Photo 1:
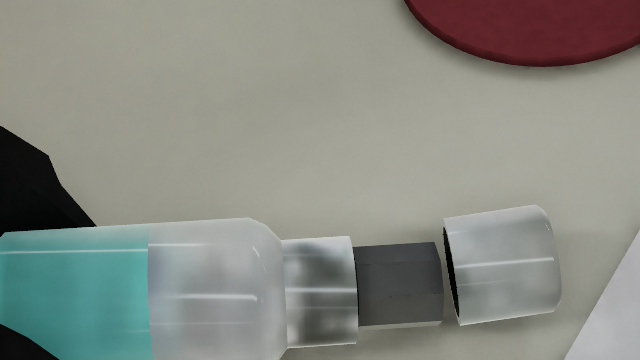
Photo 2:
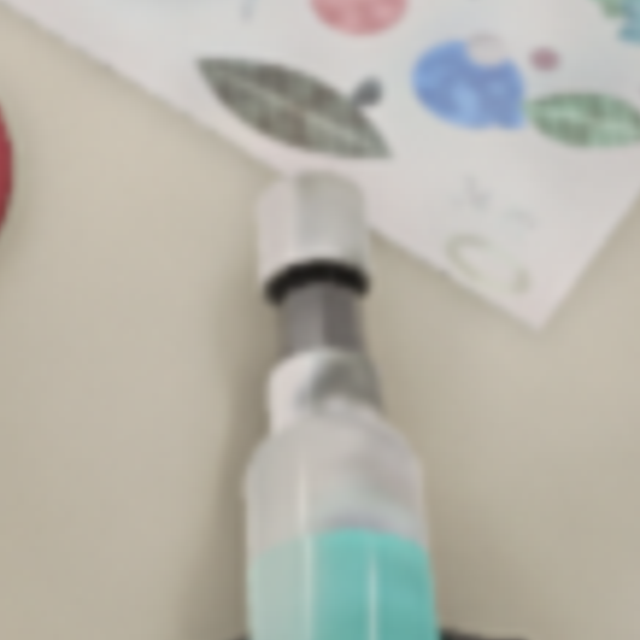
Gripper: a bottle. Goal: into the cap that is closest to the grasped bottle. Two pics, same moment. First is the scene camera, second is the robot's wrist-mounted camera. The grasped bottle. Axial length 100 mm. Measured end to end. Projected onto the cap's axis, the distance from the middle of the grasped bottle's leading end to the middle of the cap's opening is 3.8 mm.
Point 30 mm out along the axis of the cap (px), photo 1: [323, 290]
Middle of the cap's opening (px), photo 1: [451, 271]
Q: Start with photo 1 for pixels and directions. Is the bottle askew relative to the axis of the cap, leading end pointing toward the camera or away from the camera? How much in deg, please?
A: Away, 7°
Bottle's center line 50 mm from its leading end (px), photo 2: [334, 505]
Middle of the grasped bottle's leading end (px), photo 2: [319, 310]
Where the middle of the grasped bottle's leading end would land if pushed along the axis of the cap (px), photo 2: [318, 295]
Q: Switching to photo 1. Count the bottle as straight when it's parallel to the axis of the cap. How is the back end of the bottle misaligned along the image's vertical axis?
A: Tilted up
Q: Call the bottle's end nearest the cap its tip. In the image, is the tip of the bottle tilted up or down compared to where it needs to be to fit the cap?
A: down
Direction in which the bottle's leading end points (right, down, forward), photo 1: [1.00, -0.06, 0.07]
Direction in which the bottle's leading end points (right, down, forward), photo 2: [-0.02, -0.90, 0.44]
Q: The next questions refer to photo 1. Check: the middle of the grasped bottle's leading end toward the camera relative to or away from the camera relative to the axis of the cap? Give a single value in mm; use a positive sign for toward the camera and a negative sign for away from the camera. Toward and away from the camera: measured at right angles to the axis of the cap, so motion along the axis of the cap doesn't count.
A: -2.6
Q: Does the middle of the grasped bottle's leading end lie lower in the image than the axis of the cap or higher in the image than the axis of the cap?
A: Lower
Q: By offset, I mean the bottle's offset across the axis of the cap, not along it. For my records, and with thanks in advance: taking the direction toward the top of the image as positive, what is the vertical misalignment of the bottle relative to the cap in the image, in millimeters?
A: -2.2 mm
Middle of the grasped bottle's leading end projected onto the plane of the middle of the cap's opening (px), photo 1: [451, 281]
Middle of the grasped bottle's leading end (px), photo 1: [435, 283]
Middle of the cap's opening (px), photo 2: [316, 288]
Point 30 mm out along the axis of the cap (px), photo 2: [325, 410]
